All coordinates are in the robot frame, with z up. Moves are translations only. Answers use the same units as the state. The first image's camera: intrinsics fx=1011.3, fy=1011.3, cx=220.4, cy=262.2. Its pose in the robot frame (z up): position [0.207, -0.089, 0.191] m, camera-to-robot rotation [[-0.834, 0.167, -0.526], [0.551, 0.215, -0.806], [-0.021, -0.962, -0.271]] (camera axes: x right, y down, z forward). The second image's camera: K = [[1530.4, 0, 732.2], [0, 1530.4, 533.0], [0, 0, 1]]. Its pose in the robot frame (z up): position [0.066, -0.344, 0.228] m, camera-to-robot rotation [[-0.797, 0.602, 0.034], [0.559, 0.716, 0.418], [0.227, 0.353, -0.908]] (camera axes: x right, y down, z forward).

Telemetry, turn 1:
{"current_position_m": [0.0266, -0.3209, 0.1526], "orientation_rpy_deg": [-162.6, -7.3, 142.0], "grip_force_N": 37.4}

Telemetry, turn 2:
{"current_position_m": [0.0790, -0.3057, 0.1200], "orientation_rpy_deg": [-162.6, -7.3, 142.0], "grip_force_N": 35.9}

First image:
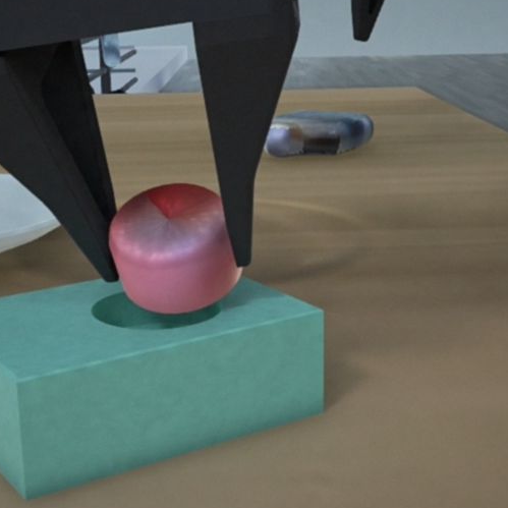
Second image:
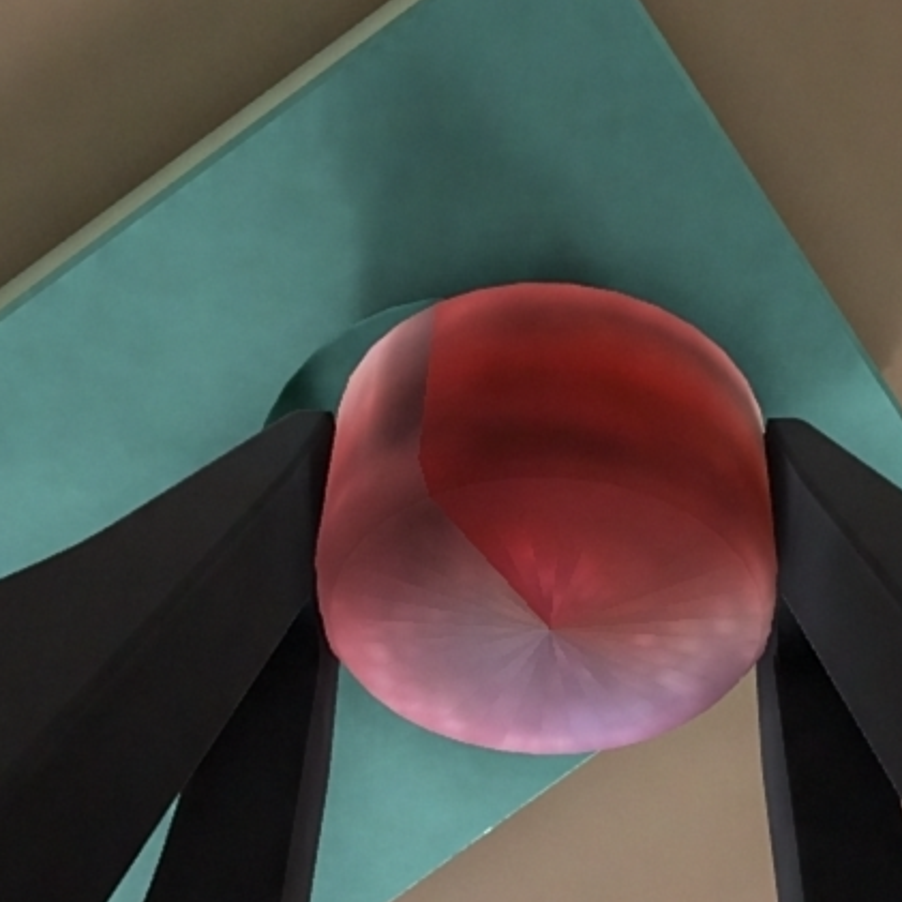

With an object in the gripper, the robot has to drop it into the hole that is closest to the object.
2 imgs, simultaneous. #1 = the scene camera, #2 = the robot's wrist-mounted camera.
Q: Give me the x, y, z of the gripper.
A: [0.0790, -0.3057, 0.1200]
